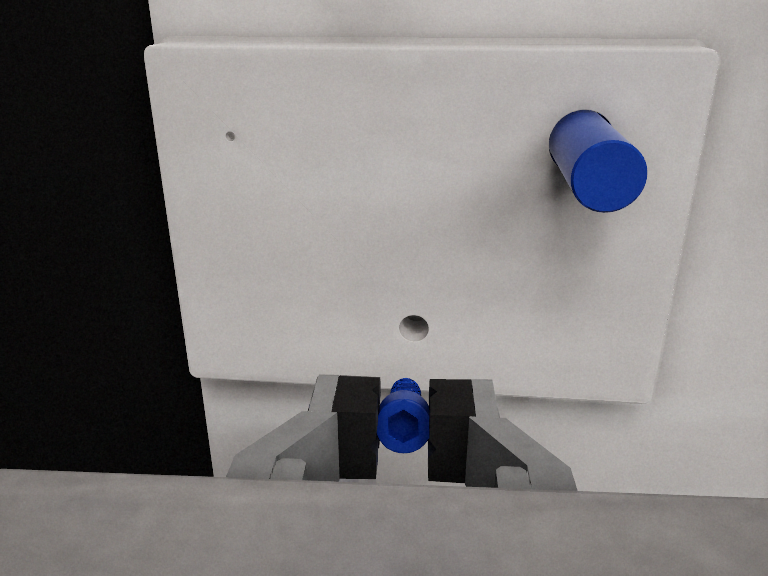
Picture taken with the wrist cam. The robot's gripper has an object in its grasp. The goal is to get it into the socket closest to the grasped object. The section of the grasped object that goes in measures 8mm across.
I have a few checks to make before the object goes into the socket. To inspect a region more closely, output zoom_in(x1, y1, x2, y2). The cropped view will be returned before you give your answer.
zoom_in(280, 270, 550, 540)
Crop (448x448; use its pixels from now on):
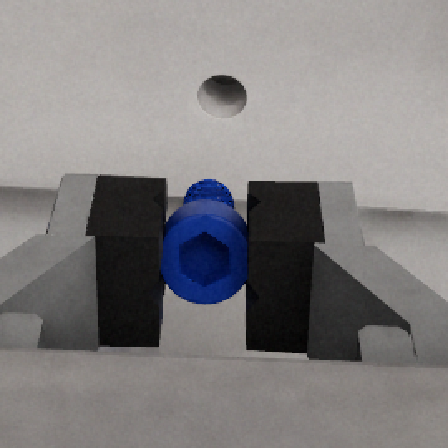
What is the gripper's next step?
Tilt the object's back end 18° to the far side, pivoting on its leading end. Move the object 1.7 mm to the near side. Then guide it straight in.
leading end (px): [208, 203]
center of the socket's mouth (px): [222, 97]
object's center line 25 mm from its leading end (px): [205, 252]
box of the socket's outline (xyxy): [198, 76, 245, 118]
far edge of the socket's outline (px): [219, 118]
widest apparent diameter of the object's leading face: 51 px
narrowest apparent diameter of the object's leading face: 49 px
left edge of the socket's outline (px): [198, 93]
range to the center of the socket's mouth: 20.3 cm
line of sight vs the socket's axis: 28°
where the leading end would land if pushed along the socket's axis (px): [222, 105]
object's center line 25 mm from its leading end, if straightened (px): [194, 303]
